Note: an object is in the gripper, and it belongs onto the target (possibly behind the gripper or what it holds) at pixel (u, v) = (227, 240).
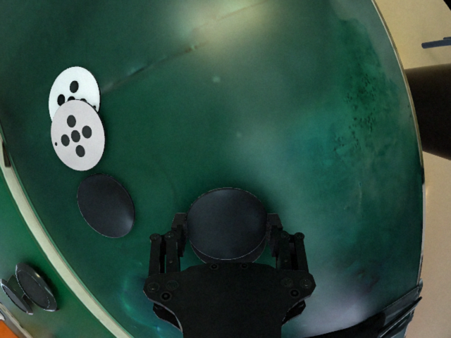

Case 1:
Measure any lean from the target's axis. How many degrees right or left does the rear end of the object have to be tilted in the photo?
5° left.

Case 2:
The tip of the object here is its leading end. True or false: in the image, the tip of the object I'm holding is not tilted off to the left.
False

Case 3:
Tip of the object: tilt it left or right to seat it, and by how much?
Right by 5°

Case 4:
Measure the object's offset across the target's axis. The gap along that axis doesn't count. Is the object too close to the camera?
Yes.

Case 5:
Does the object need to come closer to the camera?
No.

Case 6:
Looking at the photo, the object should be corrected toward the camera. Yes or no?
No

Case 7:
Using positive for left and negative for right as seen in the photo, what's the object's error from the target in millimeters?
+2 mm

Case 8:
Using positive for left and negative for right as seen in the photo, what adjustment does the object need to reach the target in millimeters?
-2 mm

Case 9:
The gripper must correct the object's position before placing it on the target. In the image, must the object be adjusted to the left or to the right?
To the right
